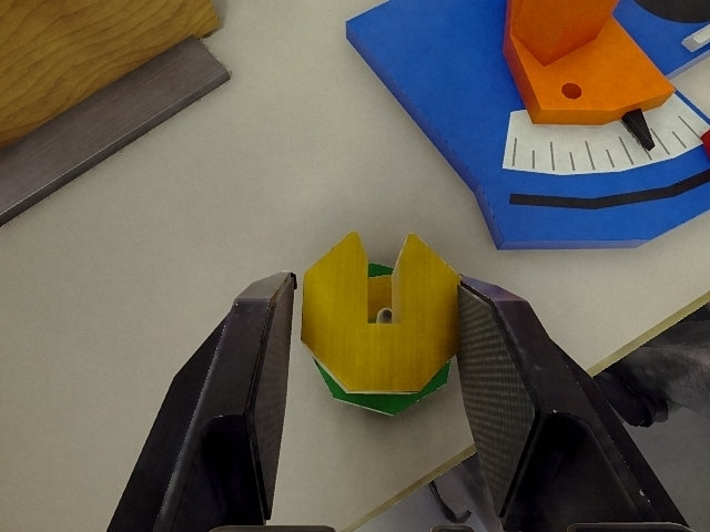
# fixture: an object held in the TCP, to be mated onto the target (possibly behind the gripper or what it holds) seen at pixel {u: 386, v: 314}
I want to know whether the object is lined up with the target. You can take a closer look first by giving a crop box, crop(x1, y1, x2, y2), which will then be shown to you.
crop(220, 250, 480, 510)
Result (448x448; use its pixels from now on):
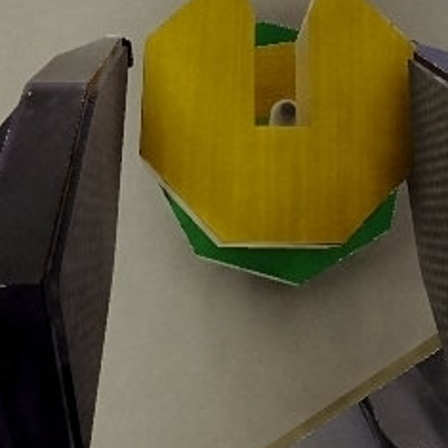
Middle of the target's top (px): (287, 111)
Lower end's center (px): (271, 117)
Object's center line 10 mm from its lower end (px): (279, 103)
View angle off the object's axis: 13°
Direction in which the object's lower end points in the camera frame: [-0.06, 0.31, 0.95]
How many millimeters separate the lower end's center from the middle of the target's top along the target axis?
Hard to tell when looking along the axis: roughly 12 to 26 mm. A look from the side would help.
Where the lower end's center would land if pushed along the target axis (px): (267, 144)
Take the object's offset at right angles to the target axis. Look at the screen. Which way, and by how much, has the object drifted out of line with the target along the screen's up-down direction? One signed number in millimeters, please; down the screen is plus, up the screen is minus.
+5.8 mm
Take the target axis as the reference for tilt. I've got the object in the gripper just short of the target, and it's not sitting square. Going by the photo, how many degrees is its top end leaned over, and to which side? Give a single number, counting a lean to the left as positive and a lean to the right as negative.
-4°
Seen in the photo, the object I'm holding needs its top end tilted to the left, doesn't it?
Yes
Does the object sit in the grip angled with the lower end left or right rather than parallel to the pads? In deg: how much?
Left, 1°
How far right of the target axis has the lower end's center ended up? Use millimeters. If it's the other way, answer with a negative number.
-3.5
